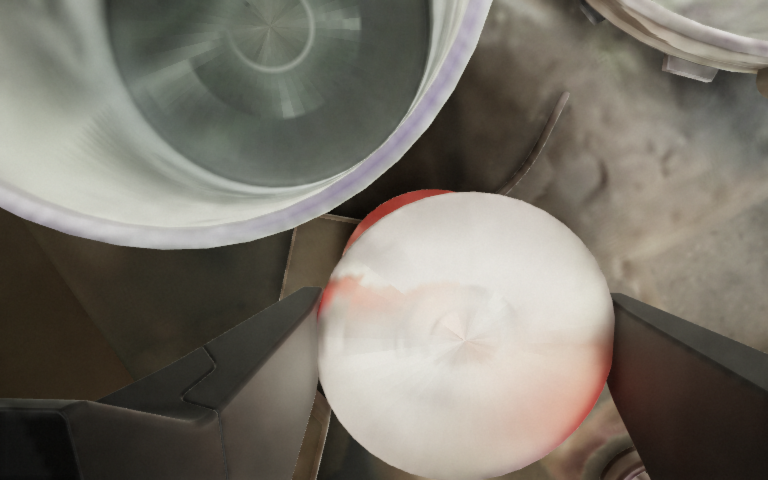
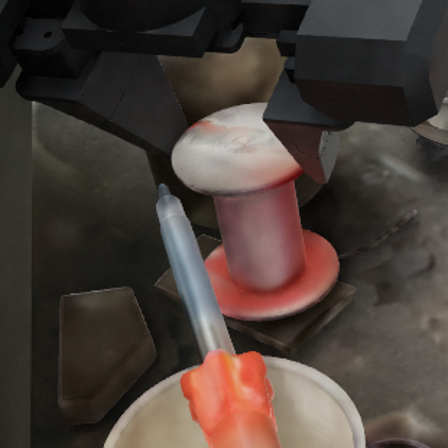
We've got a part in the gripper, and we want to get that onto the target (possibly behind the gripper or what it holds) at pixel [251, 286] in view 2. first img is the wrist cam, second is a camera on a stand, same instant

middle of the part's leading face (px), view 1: [429, 279]
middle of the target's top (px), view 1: [405, 286]
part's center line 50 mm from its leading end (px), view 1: [450, 320]
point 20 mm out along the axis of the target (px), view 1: [410, 304]
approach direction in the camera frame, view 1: [-0.03, -0.18, 0.98]
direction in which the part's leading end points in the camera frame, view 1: [0.00, -0.10, 0.99]
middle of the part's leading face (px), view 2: [268, 274]
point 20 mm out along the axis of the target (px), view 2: [243, 252]
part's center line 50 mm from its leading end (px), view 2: [249, 177]
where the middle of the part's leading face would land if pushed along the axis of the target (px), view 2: [270, 283]
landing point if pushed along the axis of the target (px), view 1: [427, 275]
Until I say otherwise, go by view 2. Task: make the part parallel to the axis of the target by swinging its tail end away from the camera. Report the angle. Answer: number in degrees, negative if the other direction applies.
-4.4
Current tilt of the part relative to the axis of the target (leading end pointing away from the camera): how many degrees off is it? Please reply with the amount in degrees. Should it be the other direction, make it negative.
-4.4
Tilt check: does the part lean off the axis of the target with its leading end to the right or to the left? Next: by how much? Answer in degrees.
left, 1.0 degrees
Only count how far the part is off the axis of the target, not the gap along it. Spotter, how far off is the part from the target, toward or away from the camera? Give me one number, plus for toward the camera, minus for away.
+1 mm
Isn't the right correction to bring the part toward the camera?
No
